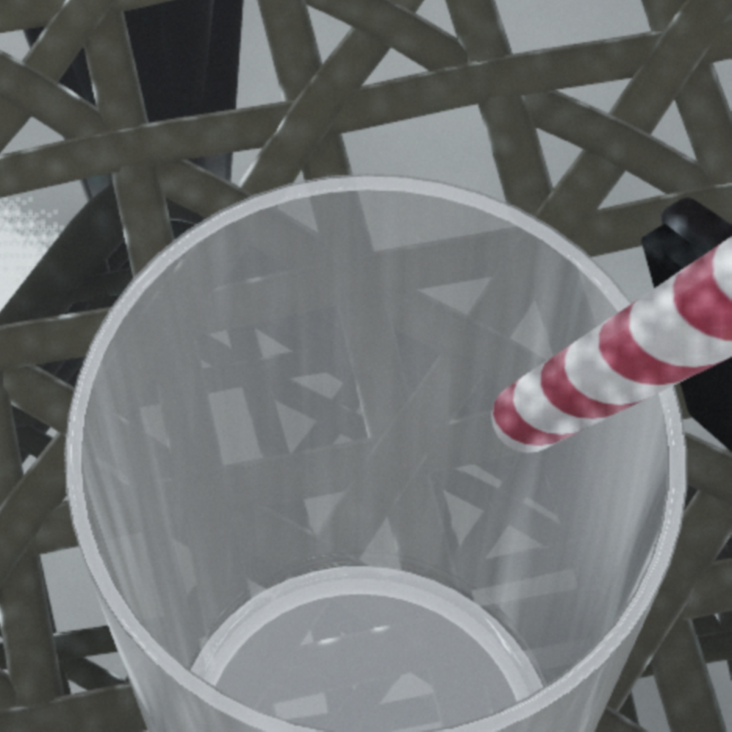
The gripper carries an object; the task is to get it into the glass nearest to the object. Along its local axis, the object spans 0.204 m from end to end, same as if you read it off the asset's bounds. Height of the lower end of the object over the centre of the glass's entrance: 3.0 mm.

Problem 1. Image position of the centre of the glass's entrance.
[370, 447]

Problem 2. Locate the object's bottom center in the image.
[527, 417]

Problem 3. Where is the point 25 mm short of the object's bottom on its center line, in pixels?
[580, 386]

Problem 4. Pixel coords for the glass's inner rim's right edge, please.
[670, 480]

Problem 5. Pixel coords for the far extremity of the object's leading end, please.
[532, 382]

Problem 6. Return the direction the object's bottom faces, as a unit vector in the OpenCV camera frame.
[0.05, 0.15, 0.99]

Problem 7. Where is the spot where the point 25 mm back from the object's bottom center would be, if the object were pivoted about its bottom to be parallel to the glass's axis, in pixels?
[546, 311]

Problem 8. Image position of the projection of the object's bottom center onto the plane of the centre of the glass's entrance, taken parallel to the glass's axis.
[525, 428]

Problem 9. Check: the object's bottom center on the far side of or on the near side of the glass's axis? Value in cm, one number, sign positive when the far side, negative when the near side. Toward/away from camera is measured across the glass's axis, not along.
0.36

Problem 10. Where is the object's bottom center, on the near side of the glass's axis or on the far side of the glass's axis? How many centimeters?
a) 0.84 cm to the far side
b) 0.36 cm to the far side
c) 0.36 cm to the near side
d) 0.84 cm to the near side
b

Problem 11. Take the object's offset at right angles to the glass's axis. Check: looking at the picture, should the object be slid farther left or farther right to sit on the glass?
Farther left

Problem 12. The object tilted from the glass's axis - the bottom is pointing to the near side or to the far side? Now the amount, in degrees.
Far side, 14.0 degrees

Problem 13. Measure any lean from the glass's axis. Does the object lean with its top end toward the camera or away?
toward
